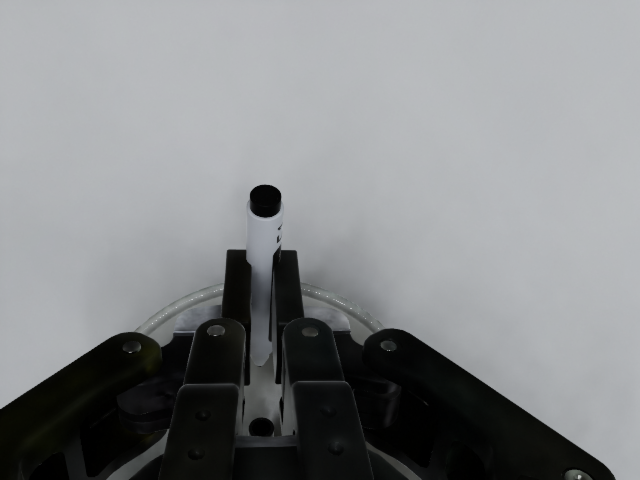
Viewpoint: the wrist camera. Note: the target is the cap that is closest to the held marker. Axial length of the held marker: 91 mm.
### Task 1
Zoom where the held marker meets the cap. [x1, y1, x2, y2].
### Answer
[210, 300, 380, 470]
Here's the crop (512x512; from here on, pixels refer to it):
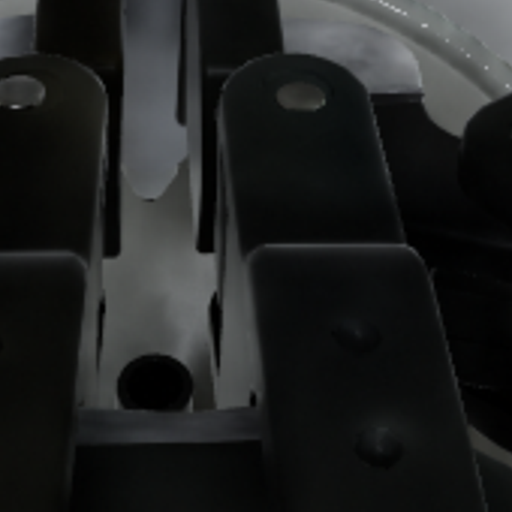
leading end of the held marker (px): [148, 200]
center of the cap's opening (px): [154, 385]
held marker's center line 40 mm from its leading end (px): [155, 18]
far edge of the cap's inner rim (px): [155, 361]
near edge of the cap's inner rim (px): [154, 409]
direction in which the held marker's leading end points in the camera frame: [-0.09, 0.64, 0.76]
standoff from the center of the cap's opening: 30.7 mm
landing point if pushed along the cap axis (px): [144, 352]
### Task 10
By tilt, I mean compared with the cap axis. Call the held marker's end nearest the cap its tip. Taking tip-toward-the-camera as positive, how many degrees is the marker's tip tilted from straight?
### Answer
-12 degrees
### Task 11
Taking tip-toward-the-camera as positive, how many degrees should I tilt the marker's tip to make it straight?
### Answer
12 degrees
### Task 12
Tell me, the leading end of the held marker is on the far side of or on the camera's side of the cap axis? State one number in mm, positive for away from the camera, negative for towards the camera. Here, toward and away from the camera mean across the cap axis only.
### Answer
5.0
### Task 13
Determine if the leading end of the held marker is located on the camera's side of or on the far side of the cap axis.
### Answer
far side
